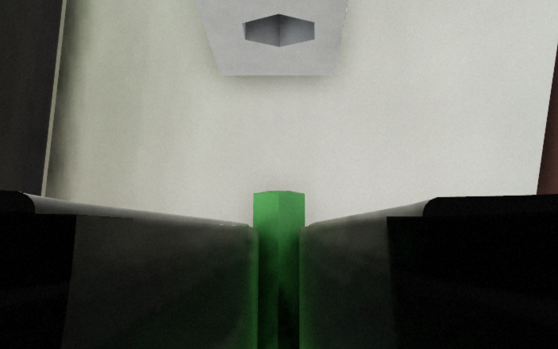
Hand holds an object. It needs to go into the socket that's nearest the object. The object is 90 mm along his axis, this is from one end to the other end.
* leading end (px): (279, 194)
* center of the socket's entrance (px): (279, 31)
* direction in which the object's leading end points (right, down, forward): [0.01, -0.97, 0.22]
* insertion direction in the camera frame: [0.01, -0.98, 0.21]

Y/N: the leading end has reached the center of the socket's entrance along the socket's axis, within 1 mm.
no
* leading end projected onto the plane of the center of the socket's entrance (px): (280, 36)

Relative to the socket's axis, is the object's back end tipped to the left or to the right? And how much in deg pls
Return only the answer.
0.0°

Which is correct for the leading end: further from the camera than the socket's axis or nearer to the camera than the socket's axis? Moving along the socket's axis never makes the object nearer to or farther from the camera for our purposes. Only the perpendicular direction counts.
further

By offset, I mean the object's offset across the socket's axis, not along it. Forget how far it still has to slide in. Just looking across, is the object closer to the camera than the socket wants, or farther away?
farther away
